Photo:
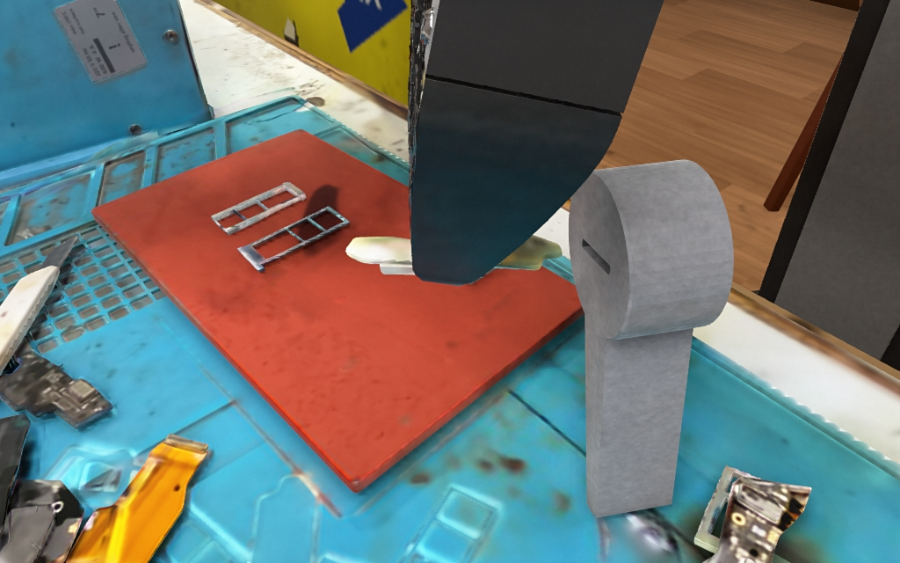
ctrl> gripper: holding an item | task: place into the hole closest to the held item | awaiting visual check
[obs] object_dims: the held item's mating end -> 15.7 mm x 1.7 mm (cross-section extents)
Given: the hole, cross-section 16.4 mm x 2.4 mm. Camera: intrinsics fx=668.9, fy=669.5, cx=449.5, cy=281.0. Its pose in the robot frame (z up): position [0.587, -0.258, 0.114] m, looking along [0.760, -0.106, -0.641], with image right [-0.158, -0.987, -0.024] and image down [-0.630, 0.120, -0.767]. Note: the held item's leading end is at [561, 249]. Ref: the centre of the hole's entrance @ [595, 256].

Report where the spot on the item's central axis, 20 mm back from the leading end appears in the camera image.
[470, 252]
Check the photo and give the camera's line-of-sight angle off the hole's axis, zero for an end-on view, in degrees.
71
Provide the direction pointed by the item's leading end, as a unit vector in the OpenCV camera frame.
[0.98, -0.04, 0.19]
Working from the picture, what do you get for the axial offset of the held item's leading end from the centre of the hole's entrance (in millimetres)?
6.0
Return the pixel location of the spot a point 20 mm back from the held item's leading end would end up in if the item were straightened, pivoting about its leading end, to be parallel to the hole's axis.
[469, 261]
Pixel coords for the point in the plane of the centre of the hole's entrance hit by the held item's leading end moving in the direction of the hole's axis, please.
[588, 245]
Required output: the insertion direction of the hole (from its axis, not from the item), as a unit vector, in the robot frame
[0.02, -1.00, 0.00]
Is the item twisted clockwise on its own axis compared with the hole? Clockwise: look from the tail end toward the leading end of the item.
yes
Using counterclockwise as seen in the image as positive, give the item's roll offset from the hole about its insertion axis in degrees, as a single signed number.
-8
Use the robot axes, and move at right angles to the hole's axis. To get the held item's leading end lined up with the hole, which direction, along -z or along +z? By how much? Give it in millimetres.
0.5 mm +z
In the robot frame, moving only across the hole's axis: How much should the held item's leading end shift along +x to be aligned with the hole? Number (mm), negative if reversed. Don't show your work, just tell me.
-4.4
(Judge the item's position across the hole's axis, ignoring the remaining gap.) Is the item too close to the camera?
No.
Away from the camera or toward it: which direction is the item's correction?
Toward the camera.
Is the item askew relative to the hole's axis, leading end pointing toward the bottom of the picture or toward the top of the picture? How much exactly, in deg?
5° down
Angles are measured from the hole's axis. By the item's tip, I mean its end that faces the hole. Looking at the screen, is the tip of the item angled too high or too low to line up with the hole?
Too low
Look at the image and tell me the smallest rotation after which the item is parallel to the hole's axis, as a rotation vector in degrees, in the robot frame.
[-7, 0, 0]
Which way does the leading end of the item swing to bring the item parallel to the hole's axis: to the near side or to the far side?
near side
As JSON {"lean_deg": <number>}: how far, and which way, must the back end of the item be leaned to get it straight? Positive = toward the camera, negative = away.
{"lean_deg": -4}
